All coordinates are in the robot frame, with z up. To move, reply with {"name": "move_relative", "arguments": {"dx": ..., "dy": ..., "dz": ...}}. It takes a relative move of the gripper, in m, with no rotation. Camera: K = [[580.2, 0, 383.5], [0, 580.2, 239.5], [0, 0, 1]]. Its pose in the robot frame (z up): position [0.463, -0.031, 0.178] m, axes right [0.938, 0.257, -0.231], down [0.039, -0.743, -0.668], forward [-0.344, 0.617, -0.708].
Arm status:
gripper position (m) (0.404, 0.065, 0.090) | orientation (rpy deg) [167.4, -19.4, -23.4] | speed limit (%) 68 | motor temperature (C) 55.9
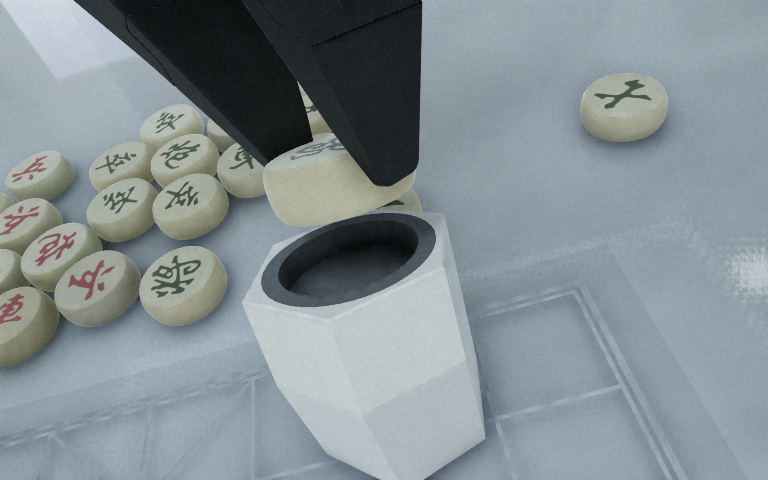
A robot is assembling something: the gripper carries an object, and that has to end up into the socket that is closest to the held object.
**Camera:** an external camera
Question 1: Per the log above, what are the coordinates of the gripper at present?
(0.404, 0.065, 0.090)
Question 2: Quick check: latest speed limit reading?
68%
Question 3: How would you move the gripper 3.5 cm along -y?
{"name": "move_relative", "arguments": {"dx": 0.000, "dy": -0.035, "dz": 0.000}}
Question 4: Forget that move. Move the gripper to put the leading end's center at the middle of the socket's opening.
{"name": "move_relative", "arguments": {"dx": -0.004, "dy": -0.004, "dz": -0.016}}
